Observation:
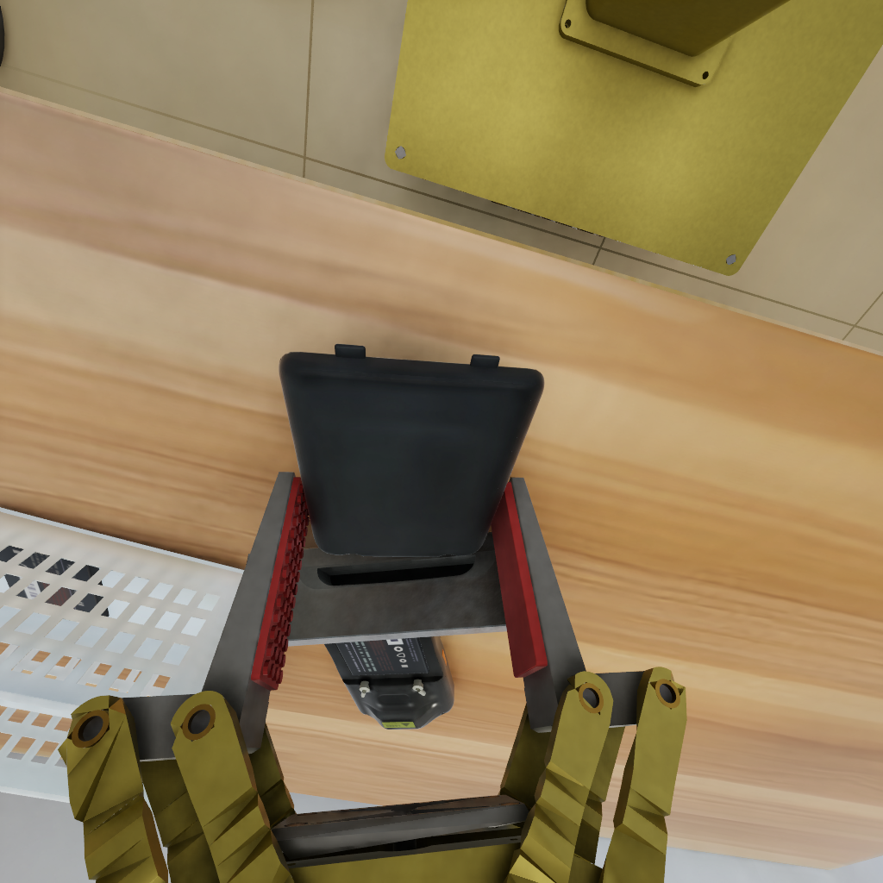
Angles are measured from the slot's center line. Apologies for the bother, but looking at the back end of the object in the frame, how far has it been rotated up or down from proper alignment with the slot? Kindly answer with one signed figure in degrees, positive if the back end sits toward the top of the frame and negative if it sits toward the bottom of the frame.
+14°
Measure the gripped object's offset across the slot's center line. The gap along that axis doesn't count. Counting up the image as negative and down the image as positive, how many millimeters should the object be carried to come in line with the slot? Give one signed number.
+6 mm
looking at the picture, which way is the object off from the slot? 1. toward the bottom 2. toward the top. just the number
2
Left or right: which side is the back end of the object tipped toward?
Right
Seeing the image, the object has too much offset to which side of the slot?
The right
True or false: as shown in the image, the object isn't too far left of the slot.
True
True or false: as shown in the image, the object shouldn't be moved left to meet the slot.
False
